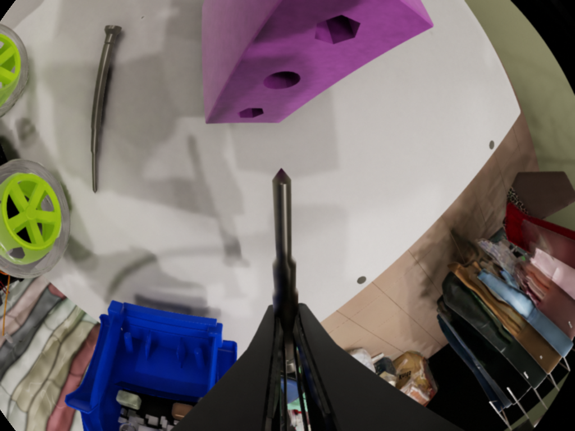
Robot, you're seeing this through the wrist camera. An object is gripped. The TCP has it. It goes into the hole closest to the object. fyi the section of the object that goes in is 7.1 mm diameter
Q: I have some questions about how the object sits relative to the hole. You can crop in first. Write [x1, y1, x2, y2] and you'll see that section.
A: [60, 40, 360, 340]
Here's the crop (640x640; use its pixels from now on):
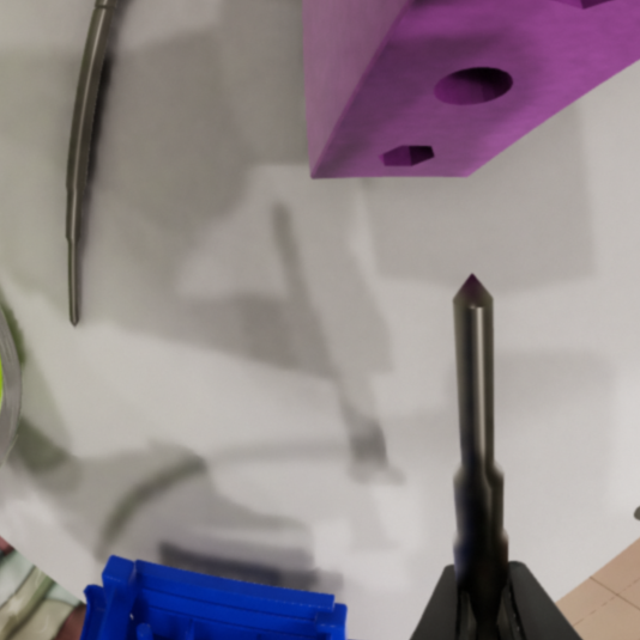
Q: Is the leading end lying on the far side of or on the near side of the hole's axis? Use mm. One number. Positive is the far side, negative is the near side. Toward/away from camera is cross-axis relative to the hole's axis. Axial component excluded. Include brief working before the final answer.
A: Leading end at (472, 272), hole at (473, 87)
Gap along the axis ≈ 20.2 mm
Pushed straight in, it lands at (446, 103)
Its miss has a component of 12.4 px to the far side
Scale that way ≈ 3.99 px/mm
Offset = 12.4 / 3.99 = 3.1 mm
=> +3.1
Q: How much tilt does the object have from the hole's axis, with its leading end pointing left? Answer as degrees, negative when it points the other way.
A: -7
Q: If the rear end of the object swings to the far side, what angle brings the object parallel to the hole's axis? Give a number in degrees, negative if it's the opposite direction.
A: -30
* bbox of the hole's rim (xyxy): [433, 67, 512, 105]
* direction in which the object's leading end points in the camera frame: [-0.01, -0.84, -0.55]
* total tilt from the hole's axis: 30°
